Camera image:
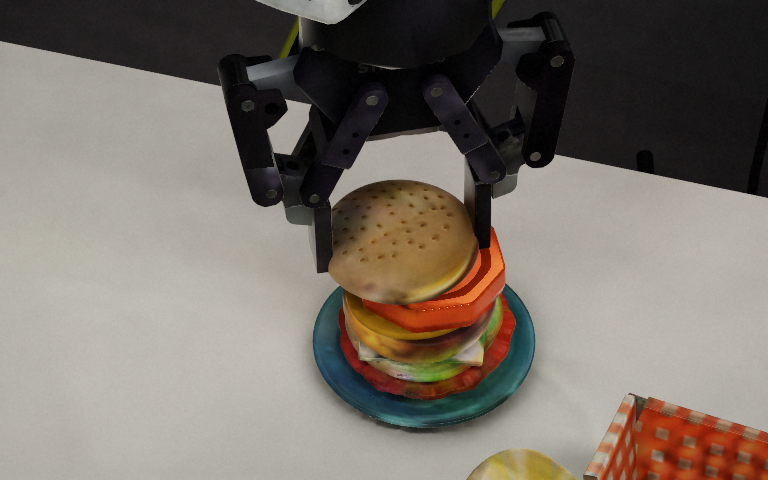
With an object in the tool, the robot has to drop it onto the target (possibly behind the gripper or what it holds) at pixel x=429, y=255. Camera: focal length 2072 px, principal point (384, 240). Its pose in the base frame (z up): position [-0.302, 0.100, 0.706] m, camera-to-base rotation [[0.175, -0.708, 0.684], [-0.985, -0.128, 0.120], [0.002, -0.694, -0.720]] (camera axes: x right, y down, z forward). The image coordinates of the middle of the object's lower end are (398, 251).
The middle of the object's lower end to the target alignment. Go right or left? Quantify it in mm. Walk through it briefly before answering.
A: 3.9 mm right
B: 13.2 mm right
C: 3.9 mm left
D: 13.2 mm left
Lower end at (398, 251), target at (429, 255)
Gap along the axis ≈ 3.0 mm
Pushed straight on, it lands at (398, 255)
Its miss has a component of 30.7 px left
Scale that way ≈ 2.33 px/mm
Offset = 30.7 / 2.33 = 13.2 mm
Answer: B
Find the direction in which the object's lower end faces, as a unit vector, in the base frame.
[-0.06, -0.03, -1.00]
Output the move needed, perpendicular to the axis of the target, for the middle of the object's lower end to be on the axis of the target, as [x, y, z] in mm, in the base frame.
[2.7, -12.9, 0.0]
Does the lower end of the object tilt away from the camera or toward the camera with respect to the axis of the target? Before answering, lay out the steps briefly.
If it were straight, the object would be seen about 44° from end-on
It's seen about 48° from end-on
Its top leans 48 - 44 = 4° away from the camera, so its lower end points toward the camera
Answer: toward
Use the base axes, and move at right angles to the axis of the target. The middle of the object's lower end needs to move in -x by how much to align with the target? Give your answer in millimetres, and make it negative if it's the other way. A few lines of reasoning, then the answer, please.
Move right ≈ 13.2 mm, along [0.15, -0.99, 0.00]
Move away from the camera ≈ 0.7 mm, along [0.99, 0.15, 0.00]
x: 13.2 × 0.15 + 0.7 × 0.99 = 2.7 mm
Answer: -2.7
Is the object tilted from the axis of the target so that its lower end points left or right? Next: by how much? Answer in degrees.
right, 1°
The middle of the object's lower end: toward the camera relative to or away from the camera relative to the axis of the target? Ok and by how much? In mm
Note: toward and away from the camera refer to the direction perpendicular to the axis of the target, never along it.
toward, 0.7 mm
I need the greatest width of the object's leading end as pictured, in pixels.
157 px
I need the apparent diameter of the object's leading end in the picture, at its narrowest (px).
107 px
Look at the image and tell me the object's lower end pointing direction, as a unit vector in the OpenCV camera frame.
[0.02, 0.74, 0.67]
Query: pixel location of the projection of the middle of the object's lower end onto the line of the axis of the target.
(429, 250)
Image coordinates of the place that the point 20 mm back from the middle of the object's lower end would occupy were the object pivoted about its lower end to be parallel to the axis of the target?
(399, 218)
